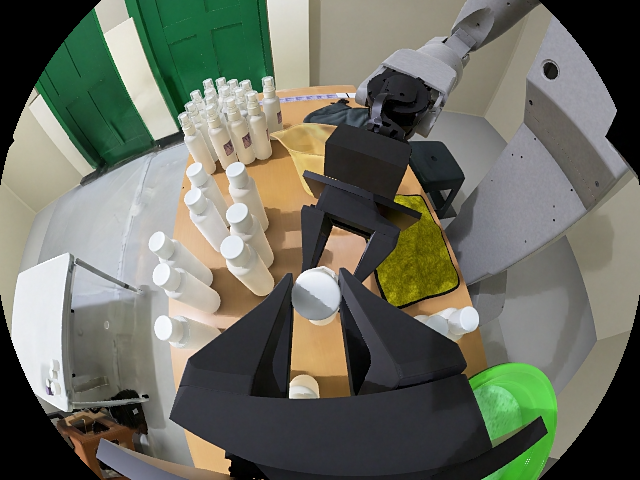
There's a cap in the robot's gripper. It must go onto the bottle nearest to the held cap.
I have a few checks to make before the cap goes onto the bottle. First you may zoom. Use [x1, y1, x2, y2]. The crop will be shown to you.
[260, 250, 370, 360]
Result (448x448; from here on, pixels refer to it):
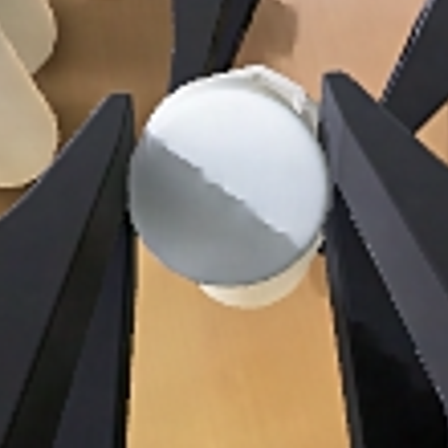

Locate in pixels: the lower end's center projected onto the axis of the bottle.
(253, 108)

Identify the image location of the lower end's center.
(226, 162)

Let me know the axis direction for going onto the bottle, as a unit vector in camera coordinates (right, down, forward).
[-0.01, 0.45, 0.89]

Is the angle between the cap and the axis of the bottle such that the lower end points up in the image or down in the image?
Up

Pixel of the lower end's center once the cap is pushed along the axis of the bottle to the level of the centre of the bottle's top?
(227, 175)

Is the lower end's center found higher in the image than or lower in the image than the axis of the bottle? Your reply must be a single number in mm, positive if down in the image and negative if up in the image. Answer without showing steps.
8

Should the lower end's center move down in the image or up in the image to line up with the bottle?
Up

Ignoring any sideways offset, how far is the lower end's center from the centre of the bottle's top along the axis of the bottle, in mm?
8 mm

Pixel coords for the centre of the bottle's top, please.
(252, 124)

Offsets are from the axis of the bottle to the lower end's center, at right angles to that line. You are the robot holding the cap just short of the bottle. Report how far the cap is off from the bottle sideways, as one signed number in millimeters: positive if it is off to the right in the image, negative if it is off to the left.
-4 mm
